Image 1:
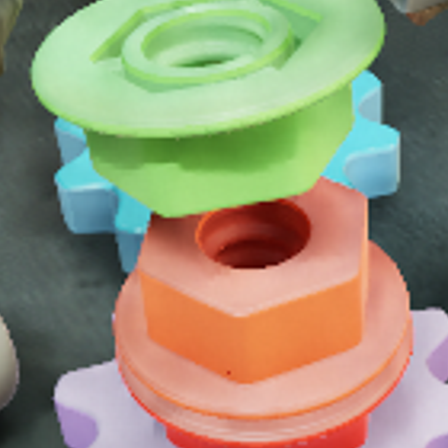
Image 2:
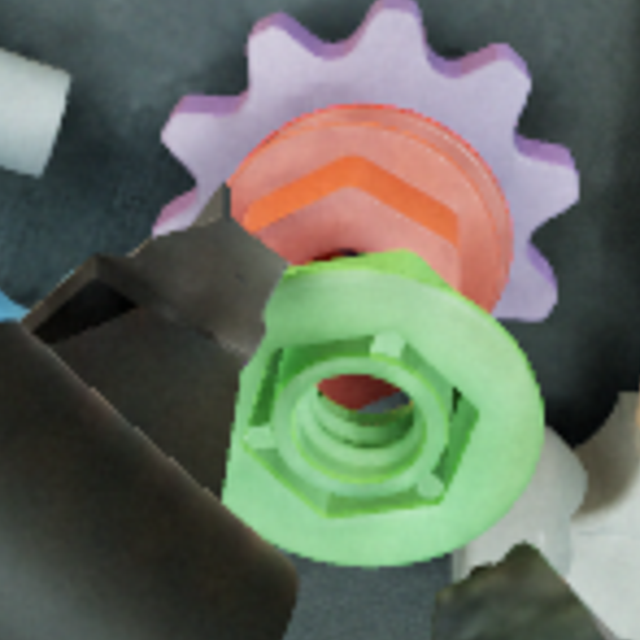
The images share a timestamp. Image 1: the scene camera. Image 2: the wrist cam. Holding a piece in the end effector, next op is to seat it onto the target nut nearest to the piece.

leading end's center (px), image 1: (224, 147)
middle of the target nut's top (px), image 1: (254, 229)
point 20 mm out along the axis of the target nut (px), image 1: (240, 74)
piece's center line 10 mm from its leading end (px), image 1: (209, 58)
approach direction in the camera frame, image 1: [0.07, 0.71, 0.70]
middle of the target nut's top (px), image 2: (345, 304)
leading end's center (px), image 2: (369, 360)
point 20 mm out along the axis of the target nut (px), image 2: (336, 386)
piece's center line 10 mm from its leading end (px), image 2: (360, 416)
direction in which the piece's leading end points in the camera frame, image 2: [0.11, -0.33, 0.94]
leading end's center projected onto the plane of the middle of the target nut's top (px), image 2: (372, 310)
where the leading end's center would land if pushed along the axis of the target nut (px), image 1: (234, 241)

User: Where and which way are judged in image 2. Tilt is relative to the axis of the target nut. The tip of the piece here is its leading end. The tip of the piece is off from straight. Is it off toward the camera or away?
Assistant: toward

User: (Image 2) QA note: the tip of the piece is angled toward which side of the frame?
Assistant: Right

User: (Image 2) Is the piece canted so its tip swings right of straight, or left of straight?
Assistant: Right

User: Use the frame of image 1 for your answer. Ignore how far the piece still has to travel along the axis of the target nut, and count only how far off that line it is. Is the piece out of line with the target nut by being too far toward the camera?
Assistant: Yes

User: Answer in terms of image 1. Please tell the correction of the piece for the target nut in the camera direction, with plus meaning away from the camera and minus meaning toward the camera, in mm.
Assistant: +2 mm
